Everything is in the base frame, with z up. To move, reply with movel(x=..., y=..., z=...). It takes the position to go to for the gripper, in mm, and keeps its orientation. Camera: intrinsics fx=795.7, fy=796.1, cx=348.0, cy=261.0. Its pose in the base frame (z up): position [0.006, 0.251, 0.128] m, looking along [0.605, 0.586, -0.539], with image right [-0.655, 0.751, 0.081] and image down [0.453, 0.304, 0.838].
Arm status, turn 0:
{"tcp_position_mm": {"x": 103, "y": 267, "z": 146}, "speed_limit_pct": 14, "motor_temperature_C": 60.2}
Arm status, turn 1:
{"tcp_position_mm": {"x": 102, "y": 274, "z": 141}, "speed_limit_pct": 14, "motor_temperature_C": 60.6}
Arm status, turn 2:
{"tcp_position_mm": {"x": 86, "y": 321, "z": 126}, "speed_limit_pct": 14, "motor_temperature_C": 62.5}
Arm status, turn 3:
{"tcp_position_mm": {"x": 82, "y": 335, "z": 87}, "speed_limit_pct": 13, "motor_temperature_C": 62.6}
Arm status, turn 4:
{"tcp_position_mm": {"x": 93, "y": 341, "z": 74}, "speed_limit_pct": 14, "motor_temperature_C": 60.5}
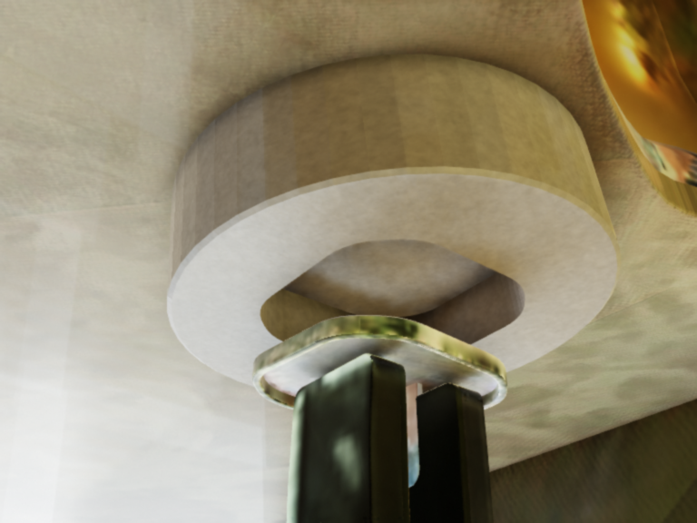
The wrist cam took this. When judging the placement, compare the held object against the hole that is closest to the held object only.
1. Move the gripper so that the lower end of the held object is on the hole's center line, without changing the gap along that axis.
movel(x=88, y=341, z=74)

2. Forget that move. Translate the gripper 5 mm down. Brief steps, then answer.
Now at {"x": 93, "y": 341, "z": 74}
Move by {"x": 0, "y": 0, "z": -5}
x: 93 + 0 = 93
y: 341 + 0 = 341
z: 74 - 5 = 69
So: movel(x=93, y=341, z=69)

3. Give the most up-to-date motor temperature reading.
60.5 C

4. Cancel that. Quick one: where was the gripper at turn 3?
{"x": 82, "y": 335, "z": 87}
